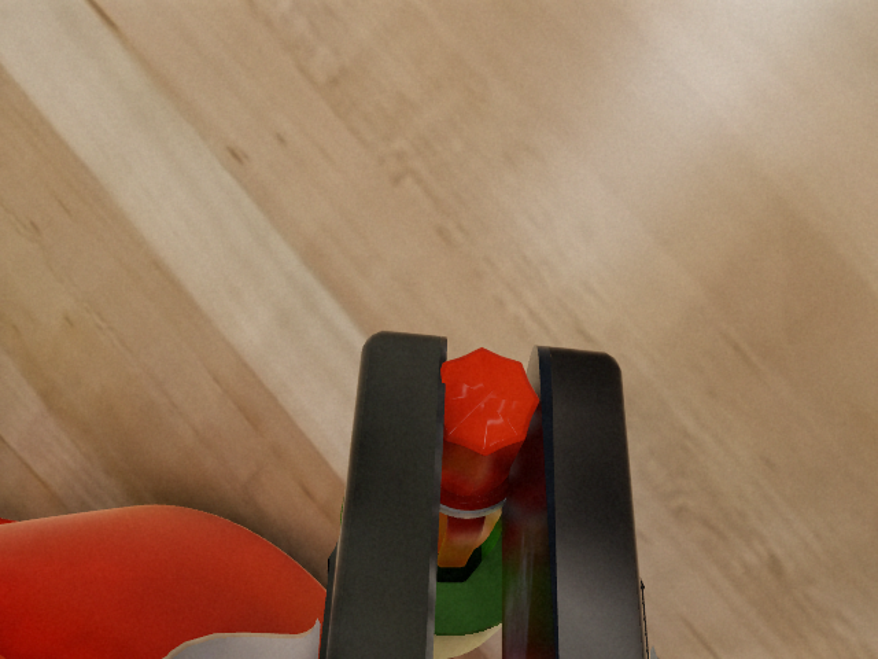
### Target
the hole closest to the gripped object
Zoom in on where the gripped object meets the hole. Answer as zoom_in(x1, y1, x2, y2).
zoom_in(300, 350, 580, 630)
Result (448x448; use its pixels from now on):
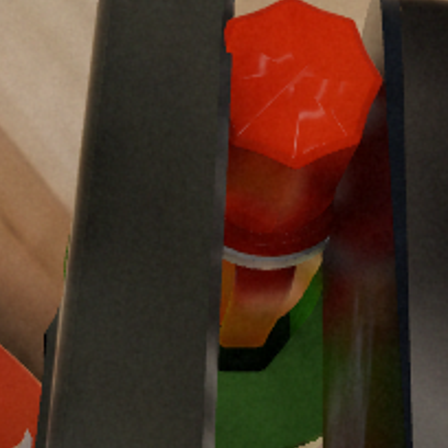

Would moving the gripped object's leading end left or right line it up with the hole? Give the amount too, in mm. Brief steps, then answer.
Leading end at (240, 264), hole at (239, 274)
Gap along the axis ≈ 2.9 mm
Pushed straight in, it lands at (238, 272)
Its miss has a component of 1.1 px left
Scale that way ≈ 12.64 px/mm
Offset = 1.1 / 12.64 = 0.1 mm
Answer: right, 0.1 mm

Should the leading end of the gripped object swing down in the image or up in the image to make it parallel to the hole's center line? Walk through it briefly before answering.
Leading end at (240, 264)
50 mm back along its center line: (290, 104)
If it were straight, that would be at (299, 73)
The difference has a component of 30.4 px down in the image
At about 19.38 px/mm, that's 30.4 / 19.38 = 1.6 mm
Its rear end leans asin(1.6 / 50) = 2° that way, so its leading end points up in the image
Answer: down

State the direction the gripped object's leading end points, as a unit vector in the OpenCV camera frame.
[-0.04, 0.33, 0.94]

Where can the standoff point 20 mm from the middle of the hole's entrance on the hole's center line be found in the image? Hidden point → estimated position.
(256, 220)

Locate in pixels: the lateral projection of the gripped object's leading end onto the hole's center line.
(241, 267)
